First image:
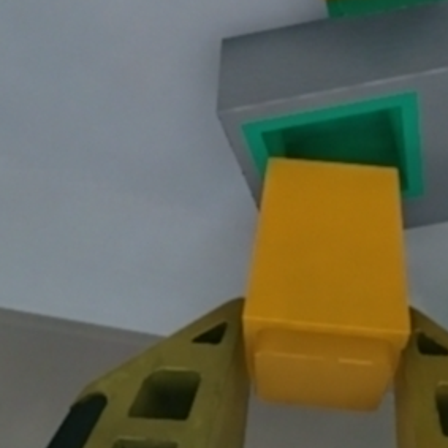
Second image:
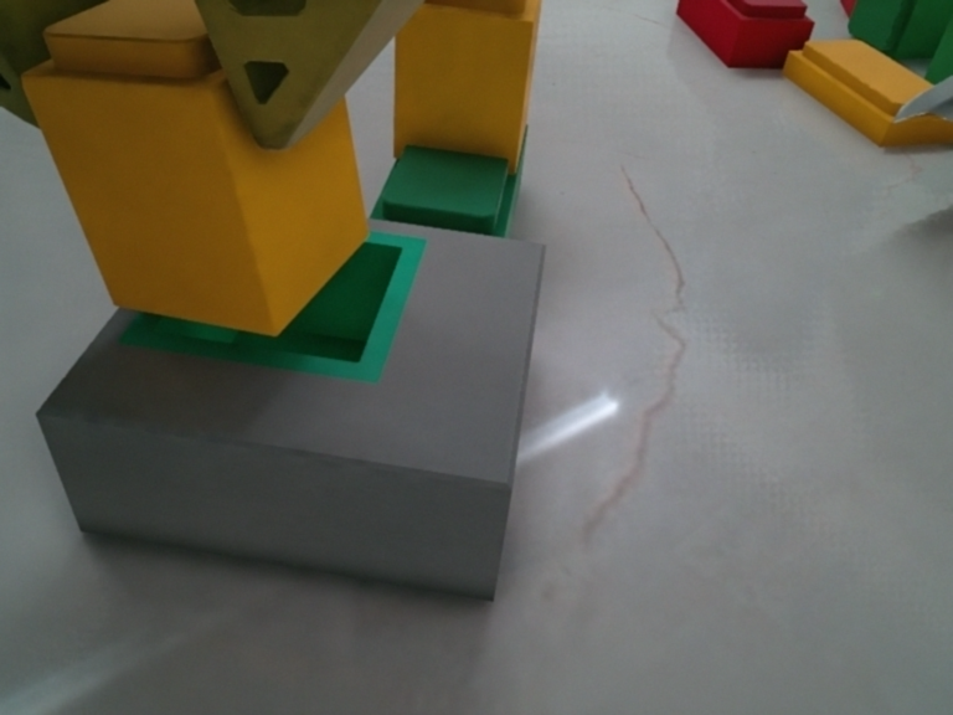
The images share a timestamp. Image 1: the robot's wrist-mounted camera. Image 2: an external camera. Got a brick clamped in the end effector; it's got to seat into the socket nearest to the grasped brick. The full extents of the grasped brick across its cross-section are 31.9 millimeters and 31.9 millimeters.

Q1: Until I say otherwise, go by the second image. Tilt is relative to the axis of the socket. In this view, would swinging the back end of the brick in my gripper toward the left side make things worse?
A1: Yes
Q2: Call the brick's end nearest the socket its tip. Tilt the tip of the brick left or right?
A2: Left
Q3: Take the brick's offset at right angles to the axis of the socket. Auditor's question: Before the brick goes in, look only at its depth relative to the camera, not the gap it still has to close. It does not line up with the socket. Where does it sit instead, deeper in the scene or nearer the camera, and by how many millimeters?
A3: Nearer the camera, 3.6 mm
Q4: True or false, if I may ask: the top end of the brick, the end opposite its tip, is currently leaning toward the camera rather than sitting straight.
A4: False
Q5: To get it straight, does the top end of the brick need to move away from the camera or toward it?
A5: Toward
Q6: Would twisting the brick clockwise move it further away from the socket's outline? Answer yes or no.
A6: Yes
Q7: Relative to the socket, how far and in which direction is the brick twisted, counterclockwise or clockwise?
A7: It's twisted 13° clockwise.
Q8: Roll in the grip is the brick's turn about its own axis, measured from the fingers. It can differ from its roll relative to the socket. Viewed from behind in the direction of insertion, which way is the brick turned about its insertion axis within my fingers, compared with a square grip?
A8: Clockwise
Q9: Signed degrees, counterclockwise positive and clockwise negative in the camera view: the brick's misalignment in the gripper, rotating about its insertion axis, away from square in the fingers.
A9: -5°
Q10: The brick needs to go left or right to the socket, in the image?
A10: Right
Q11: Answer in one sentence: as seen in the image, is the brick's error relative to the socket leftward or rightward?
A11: Its error is leftward.
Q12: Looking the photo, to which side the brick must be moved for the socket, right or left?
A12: Right
